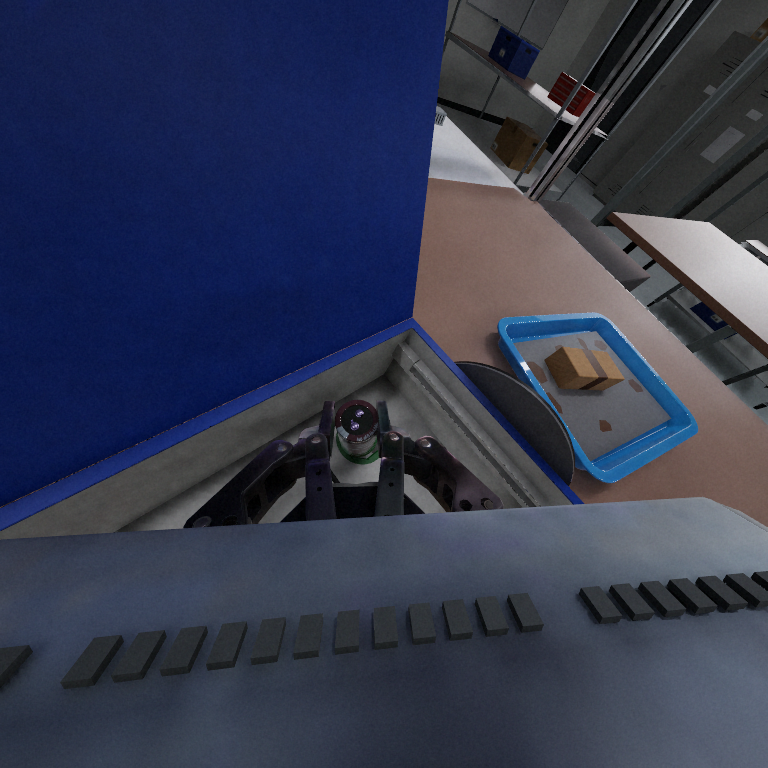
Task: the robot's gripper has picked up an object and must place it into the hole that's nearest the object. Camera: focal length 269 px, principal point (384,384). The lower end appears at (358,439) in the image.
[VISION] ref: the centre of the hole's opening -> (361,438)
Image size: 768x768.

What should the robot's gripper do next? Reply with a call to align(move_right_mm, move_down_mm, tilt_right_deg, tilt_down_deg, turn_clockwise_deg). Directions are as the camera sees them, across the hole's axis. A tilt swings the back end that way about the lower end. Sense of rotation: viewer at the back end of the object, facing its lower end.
align(3.8, -2.8, 15, -3, 0)
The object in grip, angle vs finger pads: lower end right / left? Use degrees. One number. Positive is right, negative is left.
1.3
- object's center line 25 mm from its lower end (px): (357,429)
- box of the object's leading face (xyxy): [340, 421, 376, 457]
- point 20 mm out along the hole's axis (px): (367,430)
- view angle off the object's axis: 16.6°
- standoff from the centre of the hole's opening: 6.2 mm
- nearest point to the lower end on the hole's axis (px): (363,436)
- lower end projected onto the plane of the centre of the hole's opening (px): (357,441)
